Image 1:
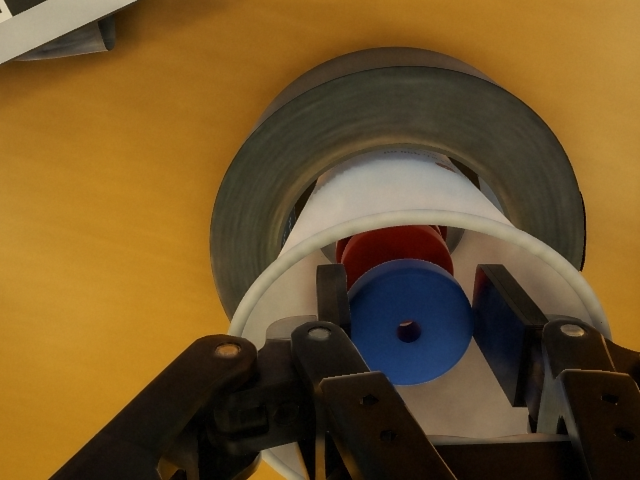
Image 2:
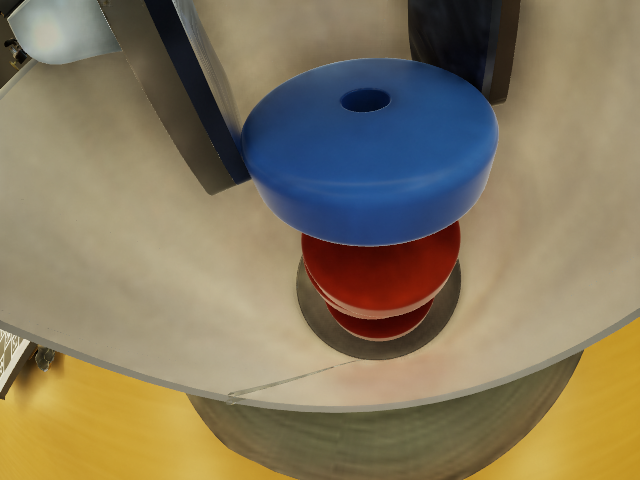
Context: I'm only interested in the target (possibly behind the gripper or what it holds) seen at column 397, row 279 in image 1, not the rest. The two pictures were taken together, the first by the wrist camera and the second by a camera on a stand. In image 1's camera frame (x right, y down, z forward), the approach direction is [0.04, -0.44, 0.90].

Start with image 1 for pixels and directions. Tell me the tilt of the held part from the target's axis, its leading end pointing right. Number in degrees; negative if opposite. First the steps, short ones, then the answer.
Leading end at (403, 315)
10 mm back along its center line: (409, 332)
If it were straight, that would be at (406, 334)
The difference has a component of 3.0 px right
At about 3.63 px/mm, that's 3.0 / 3.63 = 0.8 mm
Its tail end leans asin(0.8 / 10) = 5° that way, so its leading end points left
=> -5
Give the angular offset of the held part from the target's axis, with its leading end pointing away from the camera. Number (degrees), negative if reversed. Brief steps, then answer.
Leading end at (403, 315)
10 mm back along its center line: (409, 332)
If it were straight, that would be at (406, 334)
The difference has a component of 2.3 px toward the camera
At about 2.99 px/mm, that's 2.3 / 2.99 = 0.8 mm
Its tail end leans asin(0.8 / 10) = 5° that way, so its leading end points away from the camera
=> 5
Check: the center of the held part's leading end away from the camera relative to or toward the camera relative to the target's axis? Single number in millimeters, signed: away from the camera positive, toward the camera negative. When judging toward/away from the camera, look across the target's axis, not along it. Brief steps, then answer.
Image 1: leading end at (403, 315), target at (397, 279)
Image 2: leading end at (370, 153), target at (379, 225)
Let g be the gap along the axis, d the offset away from image 1's camera, and s the offset to the right in image 1
s ≈ 0.2 mm
In image 1 it looks 10.6 mm out along the axis: 0.5 g + 0.87 d = 10.6
In image 2 it looks 11.7 mm out along the axis: 0.51 g - 0.74 d + 0.44 s = 11.7
Solving: g = 22.1 mm, d = -0.5 mm
=> -0.5
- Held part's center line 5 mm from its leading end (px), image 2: (368, 127)
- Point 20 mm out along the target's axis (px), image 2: (372, 164)
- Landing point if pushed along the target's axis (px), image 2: (379, 224)
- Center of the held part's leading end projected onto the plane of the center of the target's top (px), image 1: (397, 277)
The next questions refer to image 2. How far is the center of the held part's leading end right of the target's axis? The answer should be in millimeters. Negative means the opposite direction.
-0.1
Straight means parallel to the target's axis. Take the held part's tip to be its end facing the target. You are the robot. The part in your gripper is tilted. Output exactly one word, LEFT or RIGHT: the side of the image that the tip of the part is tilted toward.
LEFT
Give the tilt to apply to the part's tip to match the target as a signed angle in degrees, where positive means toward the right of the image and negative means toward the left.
+2°
